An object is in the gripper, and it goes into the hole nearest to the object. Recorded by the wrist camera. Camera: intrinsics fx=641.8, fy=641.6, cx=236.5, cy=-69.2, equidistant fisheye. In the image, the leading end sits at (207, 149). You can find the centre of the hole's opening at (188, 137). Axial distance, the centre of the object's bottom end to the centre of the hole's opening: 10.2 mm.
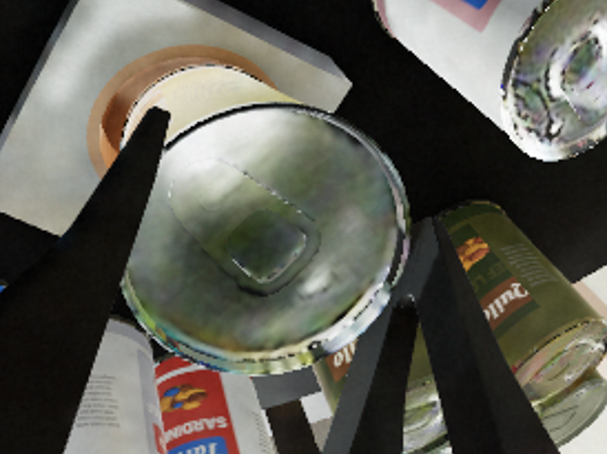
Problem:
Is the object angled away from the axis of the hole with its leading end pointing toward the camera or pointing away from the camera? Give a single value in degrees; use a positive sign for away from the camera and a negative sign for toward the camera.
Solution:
19

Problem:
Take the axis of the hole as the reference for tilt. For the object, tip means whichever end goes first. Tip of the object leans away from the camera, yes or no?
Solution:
Yes

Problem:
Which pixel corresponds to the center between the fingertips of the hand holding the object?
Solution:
(292, 183)

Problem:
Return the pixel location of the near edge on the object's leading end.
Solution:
(183, 66)

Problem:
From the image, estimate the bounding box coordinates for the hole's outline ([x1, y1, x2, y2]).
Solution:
[99, 57, 274, 208]

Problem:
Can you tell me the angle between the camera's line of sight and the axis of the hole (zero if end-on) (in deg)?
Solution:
31°

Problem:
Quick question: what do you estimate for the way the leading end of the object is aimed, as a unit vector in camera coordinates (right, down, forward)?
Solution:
[-0.17, 0.13, 0.98]

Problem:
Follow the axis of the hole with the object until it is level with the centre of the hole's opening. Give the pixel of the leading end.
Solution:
(202, 133)

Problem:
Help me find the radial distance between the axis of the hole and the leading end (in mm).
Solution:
5 mm
